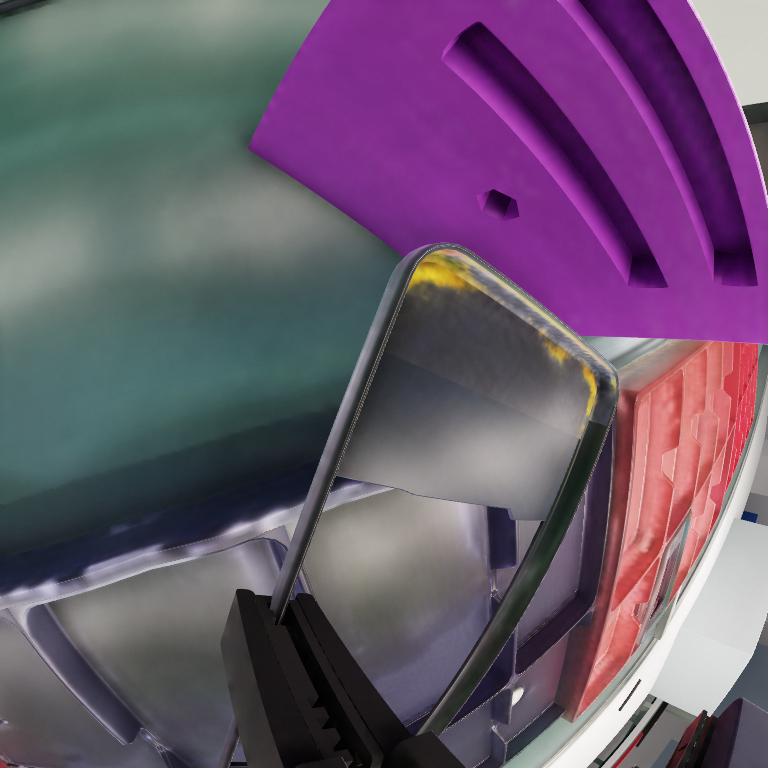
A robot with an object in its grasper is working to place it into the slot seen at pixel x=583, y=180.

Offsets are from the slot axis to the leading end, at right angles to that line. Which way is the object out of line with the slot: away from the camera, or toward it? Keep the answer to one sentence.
It is out of line away from the camera.
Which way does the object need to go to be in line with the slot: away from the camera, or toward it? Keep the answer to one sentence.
It needs to go toward the camera.
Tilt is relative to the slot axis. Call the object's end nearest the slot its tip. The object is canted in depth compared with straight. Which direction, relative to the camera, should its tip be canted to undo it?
Away from the camera
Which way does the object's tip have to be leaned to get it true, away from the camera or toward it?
Away
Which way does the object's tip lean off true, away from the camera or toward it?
Toward
